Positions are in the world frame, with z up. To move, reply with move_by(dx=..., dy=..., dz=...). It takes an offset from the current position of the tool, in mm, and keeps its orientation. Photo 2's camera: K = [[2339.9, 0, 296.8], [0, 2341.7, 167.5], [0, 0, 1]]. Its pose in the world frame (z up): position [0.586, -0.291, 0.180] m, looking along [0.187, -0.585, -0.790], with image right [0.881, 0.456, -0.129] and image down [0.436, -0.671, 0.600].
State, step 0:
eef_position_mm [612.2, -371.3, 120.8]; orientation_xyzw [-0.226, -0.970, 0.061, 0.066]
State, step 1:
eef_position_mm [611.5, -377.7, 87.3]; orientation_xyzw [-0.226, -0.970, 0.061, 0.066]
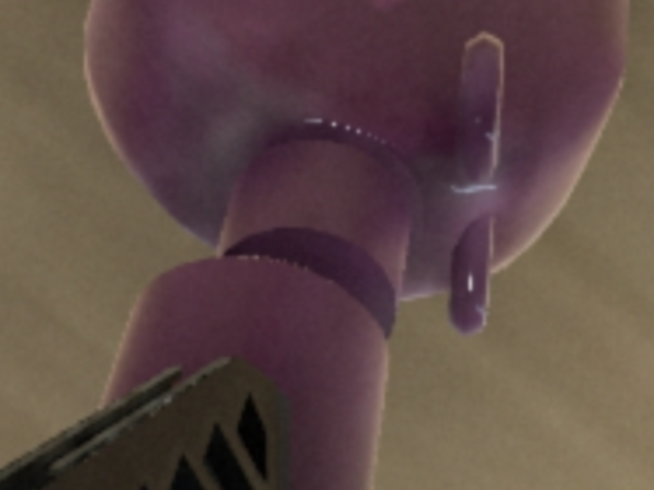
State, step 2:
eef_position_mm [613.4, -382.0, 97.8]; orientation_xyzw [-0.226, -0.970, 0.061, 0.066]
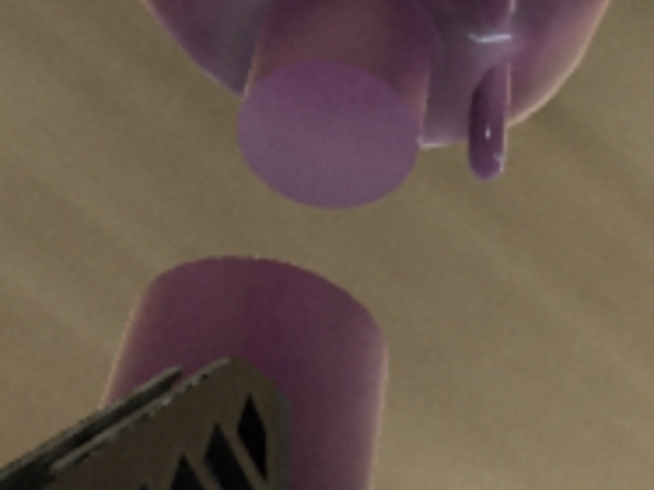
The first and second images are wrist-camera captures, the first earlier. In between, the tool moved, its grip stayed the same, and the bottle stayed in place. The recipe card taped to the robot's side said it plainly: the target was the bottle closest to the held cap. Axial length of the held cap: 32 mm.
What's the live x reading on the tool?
613.4
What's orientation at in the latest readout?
[-0.226, -0.970, 0.061, 0.066]
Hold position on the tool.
move_by(dx=0.0, dy=0.0, dz=0.0)
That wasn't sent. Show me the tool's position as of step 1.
[611.5, -377.7, 87.3]
